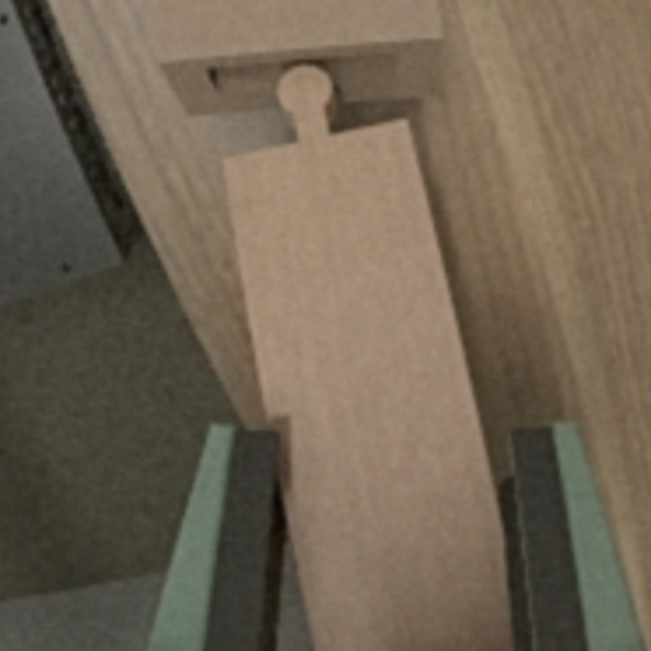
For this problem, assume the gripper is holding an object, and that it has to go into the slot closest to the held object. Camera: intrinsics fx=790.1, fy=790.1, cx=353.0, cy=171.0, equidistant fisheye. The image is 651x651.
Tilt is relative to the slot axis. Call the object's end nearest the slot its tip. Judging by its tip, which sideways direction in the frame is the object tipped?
Left
